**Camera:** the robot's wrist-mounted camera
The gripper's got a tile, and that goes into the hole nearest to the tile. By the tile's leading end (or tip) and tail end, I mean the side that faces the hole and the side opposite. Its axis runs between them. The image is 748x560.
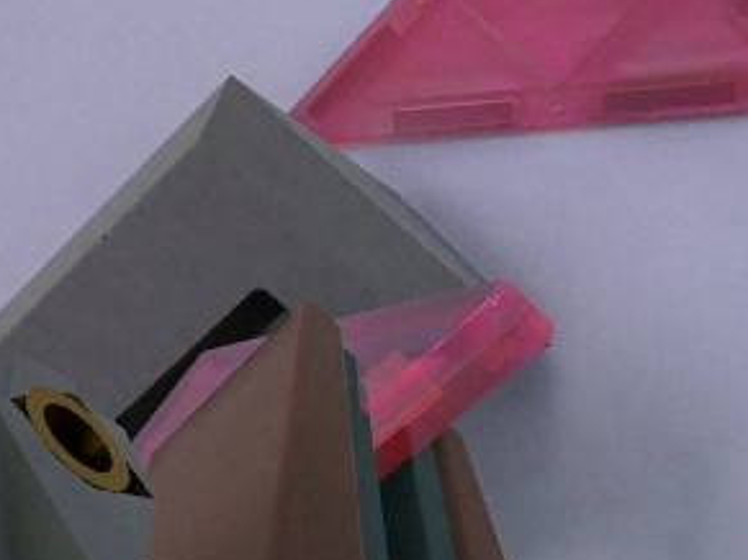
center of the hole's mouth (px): x=184, y=402
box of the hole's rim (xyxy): [62, 284, 313, 512]
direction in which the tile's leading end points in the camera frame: [0.17, -0.35, 0.92]
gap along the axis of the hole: 17 mm
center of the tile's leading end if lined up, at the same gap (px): x=156, y=475
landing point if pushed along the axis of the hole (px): x=244, y=301
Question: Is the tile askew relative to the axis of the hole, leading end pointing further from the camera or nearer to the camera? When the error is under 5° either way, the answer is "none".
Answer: none
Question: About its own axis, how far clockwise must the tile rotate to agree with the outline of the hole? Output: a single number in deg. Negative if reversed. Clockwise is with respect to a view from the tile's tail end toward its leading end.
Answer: -0.6
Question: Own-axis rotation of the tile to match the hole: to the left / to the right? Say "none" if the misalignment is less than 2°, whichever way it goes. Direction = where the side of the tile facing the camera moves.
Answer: none
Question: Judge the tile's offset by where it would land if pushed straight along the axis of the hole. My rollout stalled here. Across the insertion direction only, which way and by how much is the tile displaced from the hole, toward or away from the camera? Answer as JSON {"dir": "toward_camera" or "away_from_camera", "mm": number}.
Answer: {"dir": "toward_camera", "mm": 17}
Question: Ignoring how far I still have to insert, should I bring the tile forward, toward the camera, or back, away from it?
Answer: I should bring it back.
